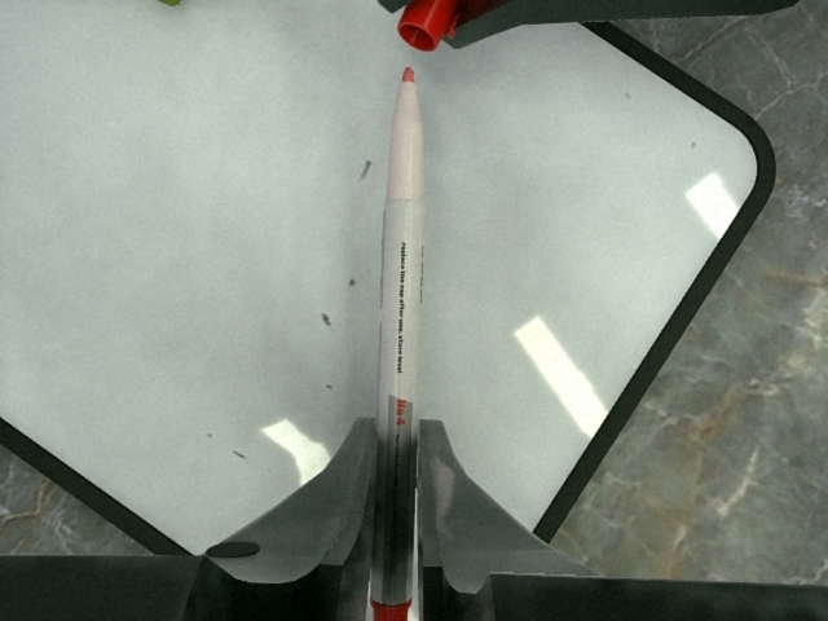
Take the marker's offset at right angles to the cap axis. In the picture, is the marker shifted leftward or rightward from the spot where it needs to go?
It's shifted rightward.

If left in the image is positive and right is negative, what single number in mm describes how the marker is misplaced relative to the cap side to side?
-1 mm

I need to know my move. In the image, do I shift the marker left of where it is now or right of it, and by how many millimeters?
Left of it, 1 mm

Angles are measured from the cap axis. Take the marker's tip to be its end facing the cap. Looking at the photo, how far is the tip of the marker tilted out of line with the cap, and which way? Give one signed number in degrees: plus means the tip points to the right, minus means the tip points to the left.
-23°

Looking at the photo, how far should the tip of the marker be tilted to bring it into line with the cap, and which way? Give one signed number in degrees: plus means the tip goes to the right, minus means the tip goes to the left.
23°

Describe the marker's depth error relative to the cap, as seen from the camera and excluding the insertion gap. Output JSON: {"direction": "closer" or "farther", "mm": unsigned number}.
{"direction": "farther", "mm": 4}

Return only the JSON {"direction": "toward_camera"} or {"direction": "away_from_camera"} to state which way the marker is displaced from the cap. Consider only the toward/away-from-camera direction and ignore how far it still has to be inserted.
{"direction": "away_from_camera"}
